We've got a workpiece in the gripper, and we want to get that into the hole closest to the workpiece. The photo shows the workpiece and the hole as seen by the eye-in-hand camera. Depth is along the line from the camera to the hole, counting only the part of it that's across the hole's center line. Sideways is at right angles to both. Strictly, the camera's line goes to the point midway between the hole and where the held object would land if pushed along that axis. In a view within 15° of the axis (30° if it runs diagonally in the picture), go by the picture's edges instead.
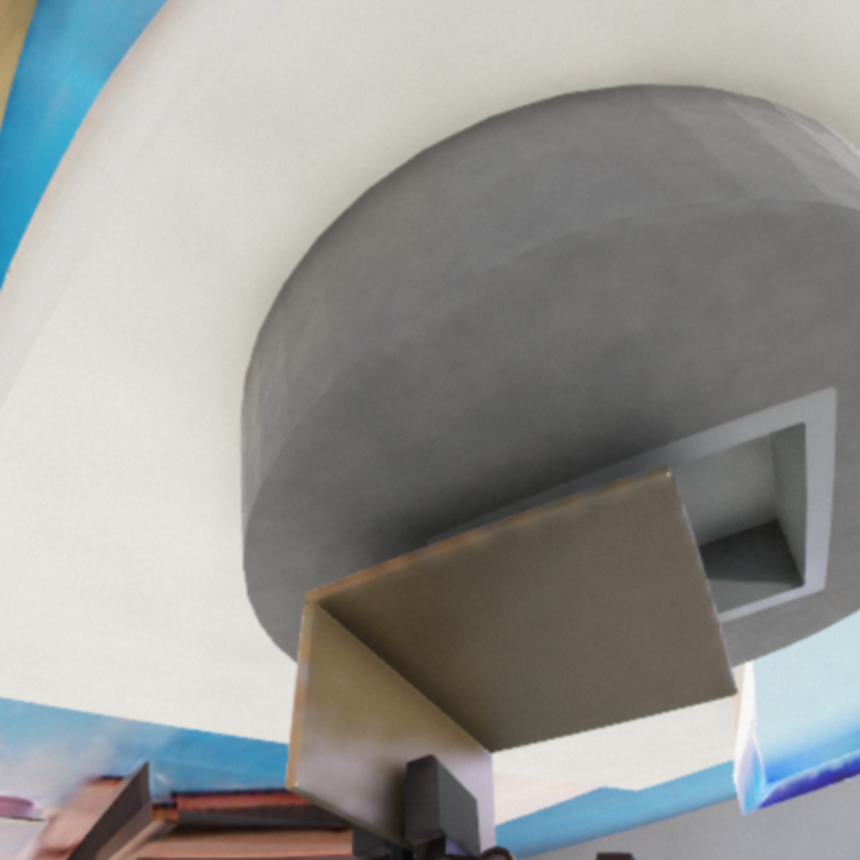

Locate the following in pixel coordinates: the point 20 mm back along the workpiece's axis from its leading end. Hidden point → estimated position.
(562, 728)

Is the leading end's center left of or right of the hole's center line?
left

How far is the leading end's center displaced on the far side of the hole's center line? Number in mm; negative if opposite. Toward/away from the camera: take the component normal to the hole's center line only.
-24.5

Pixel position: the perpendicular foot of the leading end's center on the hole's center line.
(696, 643)

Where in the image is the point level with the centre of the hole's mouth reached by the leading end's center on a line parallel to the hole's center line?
(531, 557)

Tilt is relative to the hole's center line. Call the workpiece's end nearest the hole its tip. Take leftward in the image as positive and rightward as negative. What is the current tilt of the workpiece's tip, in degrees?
-4°

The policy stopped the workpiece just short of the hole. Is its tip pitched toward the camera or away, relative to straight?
Its tip is pitched away from the camera.

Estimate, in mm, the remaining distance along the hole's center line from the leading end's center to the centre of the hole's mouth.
21.3 mm

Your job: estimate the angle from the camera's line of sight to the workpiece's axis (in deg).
57

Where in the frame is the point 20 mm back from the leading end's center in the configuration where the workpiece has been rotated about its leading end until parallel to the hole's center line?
(573, 732)

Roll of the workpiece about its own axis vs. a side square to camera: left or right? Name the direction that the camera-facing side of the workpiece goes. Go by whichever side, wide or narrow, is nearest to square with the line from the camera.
left

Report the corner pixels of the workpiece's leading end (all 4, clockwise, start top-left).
(303, 591), (668, 460), (736, 685), (483, 746)

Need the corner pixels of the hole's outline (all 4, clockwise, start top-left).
(471, 544), (805, 421), (804, 585), (582, 658)

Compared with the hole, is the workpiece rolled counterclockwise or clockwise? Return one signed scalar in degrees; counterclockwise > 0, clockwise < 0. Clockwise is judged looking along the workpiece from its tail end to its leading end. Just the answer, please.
0

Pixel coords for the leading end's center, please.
(552, 642)

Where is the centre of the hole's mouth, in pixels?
(671, 566)
